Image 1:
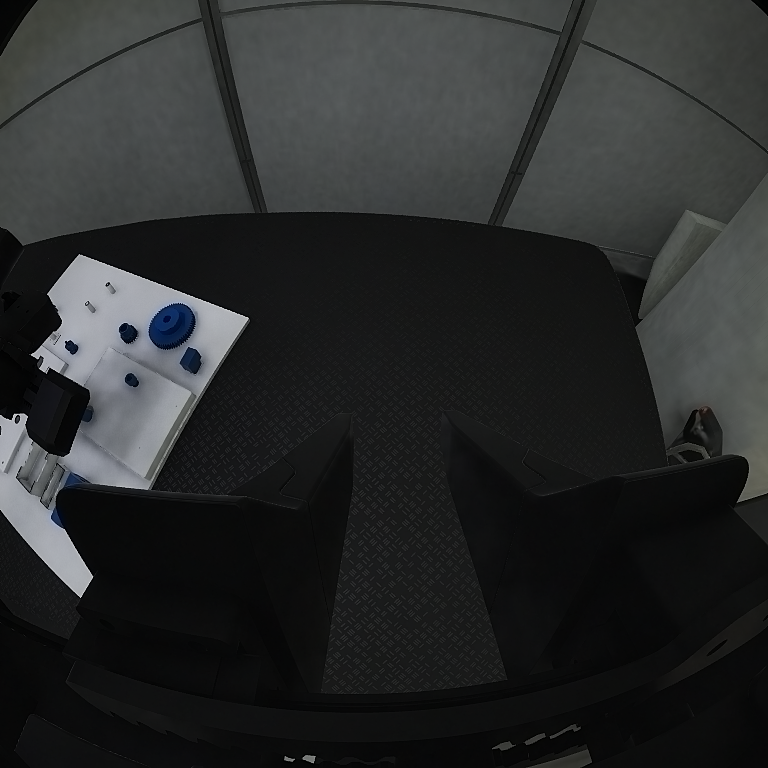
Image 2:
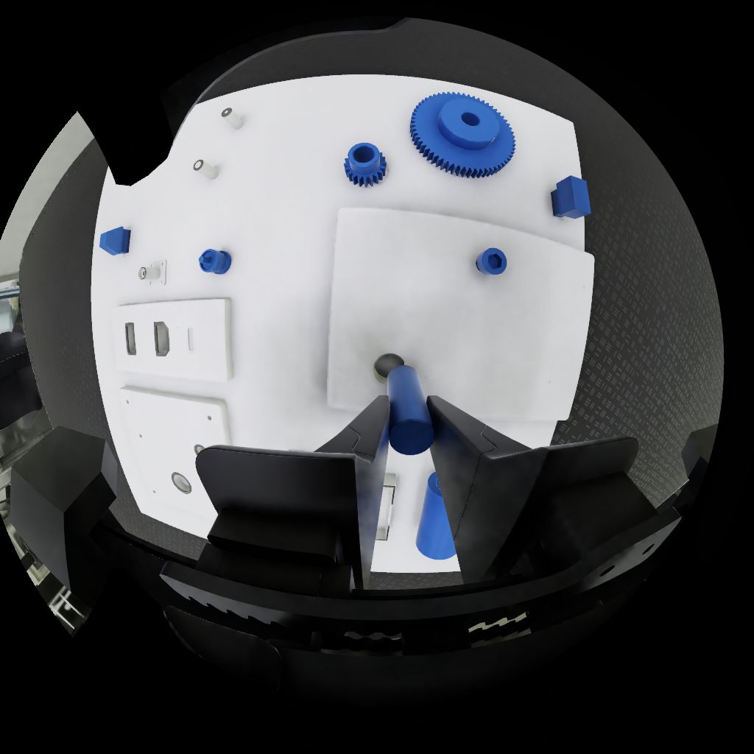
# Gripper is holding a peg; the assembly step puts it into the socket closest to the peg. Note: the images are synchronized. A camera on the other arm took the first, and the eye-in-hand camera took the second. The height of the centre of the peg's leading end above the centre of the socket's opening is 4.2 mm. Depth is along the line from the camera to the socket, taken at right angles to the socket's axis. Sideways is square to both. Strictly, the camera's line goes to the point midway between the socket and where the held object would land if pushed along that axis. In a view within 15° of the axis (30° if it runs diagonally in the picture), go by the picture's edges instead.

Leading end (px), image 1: (87, 415)
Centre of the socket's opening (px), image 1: (88, 412)
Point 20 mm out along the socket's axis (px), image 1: (78, 405)
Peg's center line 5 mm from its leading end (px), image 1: (85, 414)
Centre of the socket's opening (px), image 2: (389, 369)
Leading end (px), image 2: (403, 379)
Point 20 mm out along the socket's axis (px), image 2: (390, 380)
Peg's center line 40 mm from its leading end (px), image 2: (410, 424)
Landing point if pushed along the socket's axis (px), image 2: (402, 377)
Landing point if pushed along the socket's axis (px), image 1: (90, 417)
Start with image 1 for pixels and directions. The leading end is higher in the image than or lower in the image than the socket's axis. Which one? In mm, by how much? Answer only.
Lower, 3.8 mm
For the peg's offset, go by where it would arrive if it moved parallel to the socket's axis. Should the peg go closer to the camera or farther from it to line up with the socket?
Farther
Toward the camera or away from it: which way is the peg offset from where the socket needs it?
Toward
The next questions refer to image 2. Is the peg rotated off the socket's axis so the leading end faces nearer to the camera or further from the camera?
Nearer
